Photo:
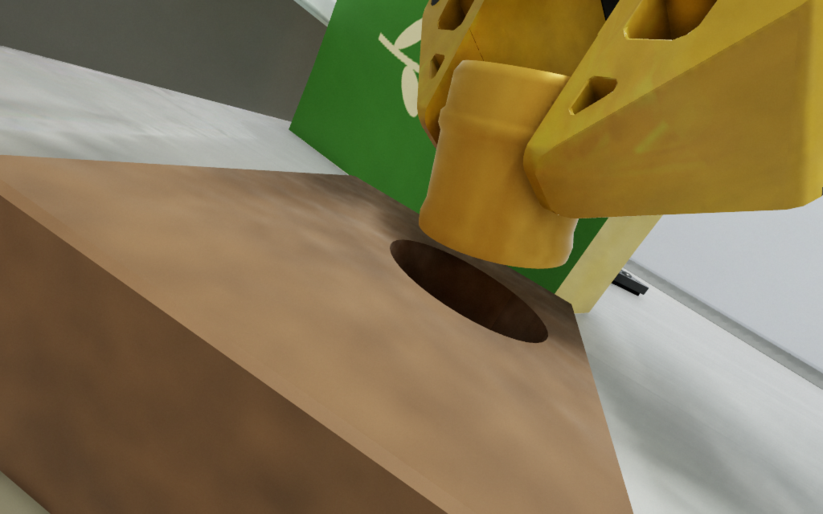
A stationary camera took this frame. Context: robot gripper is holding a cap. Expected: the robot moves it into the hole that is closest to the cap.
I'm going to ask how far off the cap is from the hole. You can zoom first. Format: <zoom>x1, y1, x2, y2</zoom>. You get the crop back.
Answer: <zoom>250, 50, 670, 470</zoom>
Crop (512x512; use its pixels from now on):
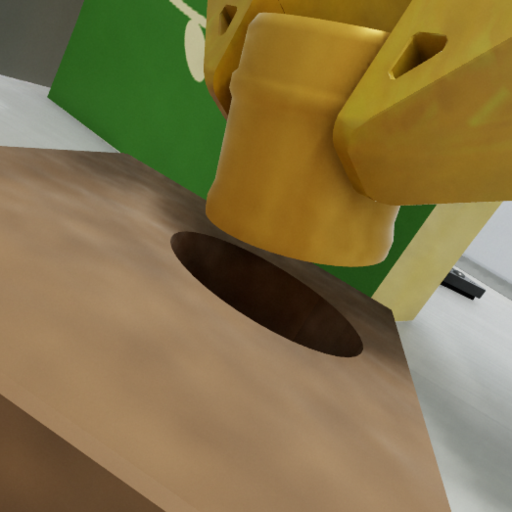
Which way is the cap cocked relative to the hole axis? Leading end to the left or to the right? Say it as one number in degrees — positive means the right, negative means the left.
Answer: +15
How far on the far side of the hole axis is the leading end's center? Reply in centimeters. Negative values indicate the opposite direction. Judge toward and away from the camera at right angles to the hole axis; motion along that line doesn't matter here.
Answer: +0.9
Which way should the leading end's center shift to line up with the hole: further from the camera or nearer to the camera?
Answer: nearer
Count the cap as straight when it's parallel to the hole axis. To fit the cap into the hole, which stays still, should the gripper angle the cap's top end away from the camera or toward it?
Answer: Angle the top end 9 degrees away from the camera.
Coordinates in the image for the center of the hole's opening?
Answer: (266, 287)
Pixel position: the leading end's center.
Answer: (294, 227)
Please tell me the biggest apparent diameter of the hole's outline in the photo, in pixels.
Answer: 222 px
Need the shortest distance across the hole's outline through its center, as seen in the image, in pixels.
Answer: 59 px
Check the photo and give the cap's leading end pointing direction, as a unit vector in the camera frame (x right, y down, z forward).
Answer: [-0.19, 0.91, 0.36]
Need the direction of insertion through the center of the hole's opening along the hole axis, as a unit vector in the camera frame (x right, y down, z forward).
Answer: [-0.47, 0.84, 0.27]
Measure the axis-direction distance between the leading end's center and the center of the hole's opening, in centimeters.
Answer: 1.0 cm
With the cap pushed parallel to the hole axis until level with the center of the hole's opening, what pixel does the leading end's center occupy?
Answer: (267, 273)
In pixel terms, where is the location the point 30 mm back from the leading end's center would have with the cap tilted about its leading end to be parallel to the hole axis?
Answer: (386, 75)
